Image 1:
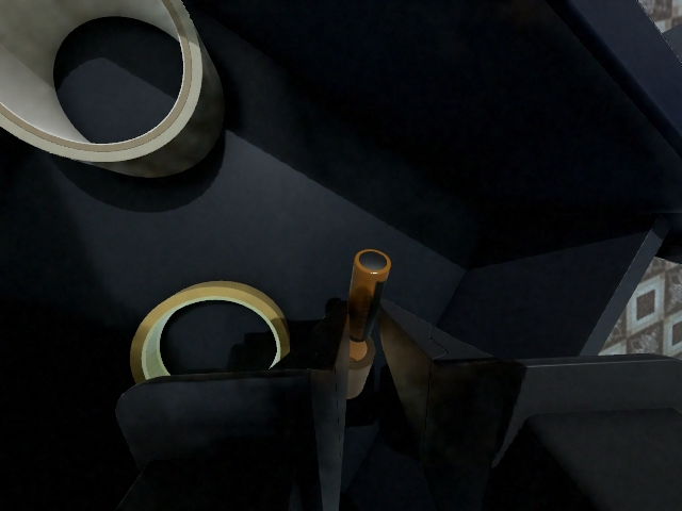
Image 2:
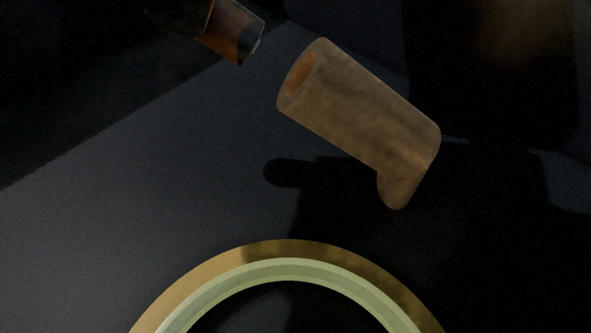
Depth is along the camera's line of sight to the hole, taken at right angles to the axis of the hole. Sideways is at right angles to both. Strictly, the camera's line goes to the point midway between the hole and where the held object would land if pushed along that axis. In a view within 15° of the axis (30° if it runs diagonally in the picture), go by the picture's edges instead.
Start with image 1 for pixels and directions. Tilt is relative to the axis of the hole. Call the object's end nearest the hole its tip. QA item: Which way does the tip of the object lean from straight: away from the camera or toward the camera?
The tip leans 2° toward the camera.

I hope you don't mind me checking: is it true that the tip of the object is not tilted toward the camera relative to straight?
No

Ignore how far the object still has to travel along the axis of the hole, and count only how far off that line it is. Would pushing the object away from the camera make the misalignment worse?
Yes

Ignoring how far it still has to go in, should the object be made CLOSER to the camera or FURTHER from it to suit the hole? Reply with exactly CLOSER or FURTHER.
CLOSER
